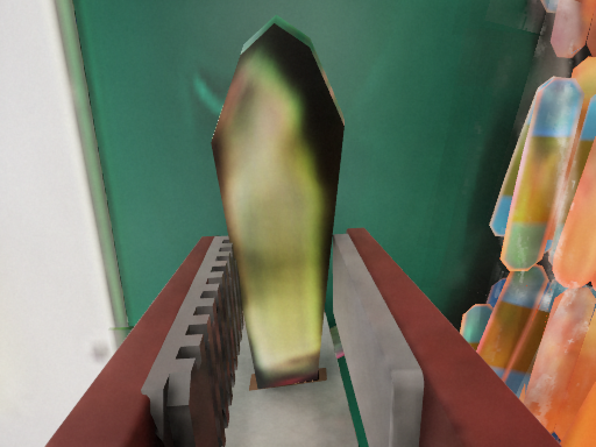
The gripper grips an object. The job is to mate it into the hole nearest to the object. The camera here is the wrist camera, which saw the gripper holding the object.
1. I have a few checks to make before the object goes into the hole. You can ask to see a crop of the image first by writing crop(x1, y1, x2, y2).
crop(90, 97, 440, 447)
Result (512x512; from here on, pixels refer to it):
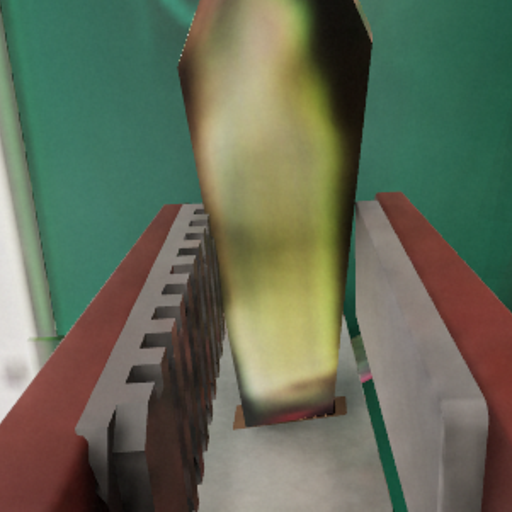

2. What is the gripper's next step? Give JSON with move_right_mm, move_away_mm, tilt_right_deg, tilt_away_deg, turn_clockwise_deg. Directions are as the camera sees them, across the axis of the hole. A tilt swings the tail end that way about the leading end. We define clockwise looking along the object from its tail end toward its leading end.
{"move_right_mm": 0.2, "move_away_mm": 3.9, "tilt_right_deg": 0, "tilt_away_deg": 21, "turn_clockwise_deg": 0}

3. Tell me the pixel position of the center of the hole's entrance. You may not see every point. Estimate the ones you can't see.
[291, 412]

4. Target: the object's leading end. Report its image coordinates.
[290, 412]

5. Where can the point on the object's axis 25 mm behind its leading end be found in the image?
[286, 346]

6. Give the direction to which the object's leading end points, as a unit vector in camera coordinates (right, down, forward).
[0.01, 0.74, 0.67]

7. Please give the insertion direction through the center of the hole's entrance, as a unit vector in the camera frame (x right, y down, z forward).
[0.04, 0.93, 0.36]

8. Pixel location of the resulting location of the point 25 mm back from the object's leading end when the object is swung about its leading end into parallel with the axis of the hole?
[284, 309]

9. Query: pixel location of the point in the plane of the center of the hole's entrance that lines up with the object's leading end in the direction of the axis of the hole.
[290, 426]

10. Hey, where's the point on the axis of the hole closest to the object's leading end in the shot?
[290, 398]

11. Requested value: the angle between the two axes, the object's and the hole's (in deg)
21.1
